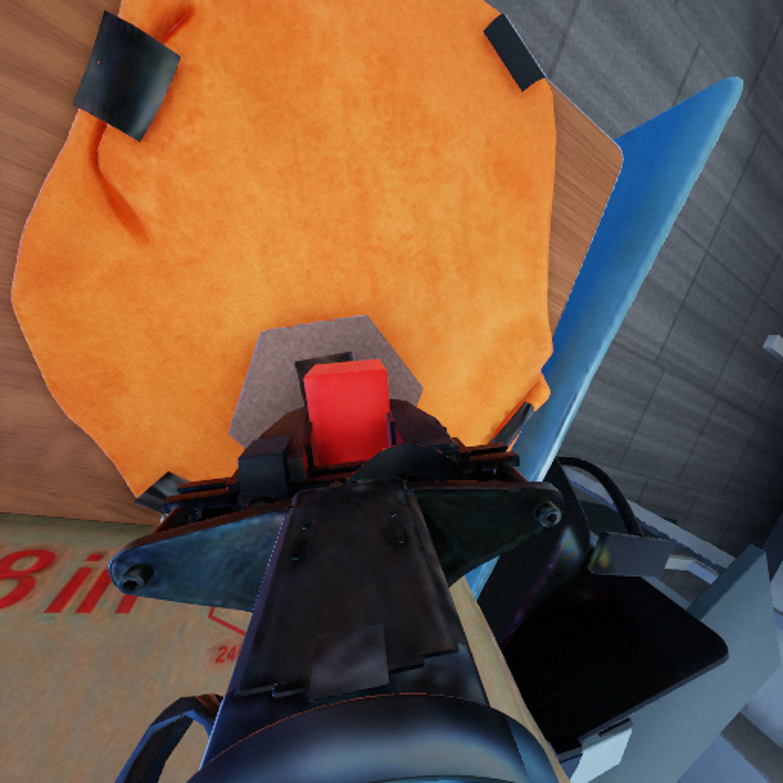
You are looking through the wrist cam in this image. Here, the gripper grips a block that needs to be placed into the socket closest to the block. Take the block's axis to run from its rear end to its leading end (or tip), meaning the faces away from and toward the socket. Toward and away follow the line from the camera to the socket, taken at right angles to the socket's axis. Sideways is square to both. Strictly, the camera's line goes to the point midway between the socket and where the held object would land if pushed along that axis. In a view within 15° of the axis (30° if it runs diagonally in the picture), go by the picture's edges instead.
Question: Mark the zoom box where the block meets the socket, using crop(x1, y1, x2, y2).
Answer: crop(210, 300, 470, 560)
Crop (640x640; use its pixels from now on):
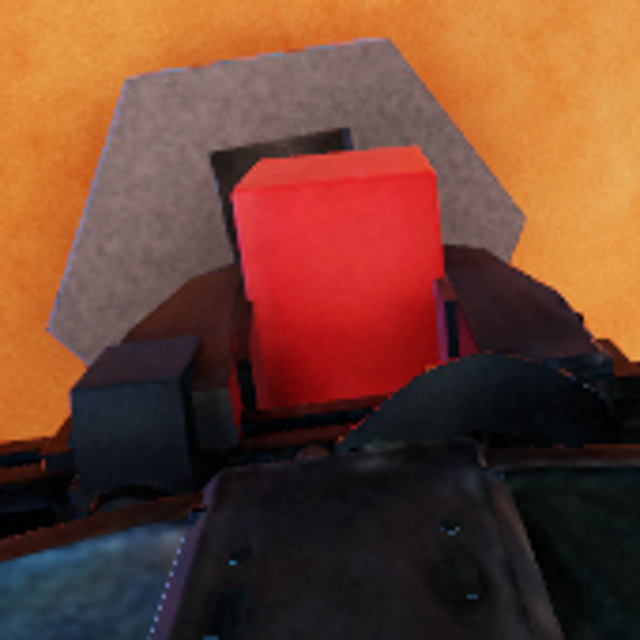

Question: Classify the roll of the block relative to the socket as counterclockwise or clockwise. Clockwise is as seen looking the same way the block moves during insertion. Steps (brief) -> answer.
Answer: Across its leading end, its midline runs from [278, 312] to [432, 295]
Matched to the socket, that would run from [279, 317] to [431, 290]
So it's rolled about 4° clockwise
Final answer: clockwise

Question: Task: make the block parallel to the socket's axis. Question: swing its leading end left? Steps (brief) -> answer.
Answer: Leading end at [356, 303]
20 mm back along its center line: [356, 345]
If it were straight, that would be at [379, 343]
The difference has a component of 21.4 px left
At about 6.2 px/mm, that's 21.4 / 6.2 = 3.5 mm
Its rear end leans asin(3.5 / 20) = 10° that way, so its leading end points right
Final answer: yes
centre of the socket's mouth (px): [307, 270]
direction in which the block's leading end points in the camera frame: [-0.12, -0.23, 0.96]

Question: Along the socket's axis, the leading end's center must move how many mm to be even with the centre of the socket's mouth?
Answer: Unclear from this far: probably 11 to 29 mm. A closer look would help.
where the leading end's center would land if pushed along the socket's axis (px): [333, 265]
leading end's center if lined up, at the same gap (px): [325, 309]
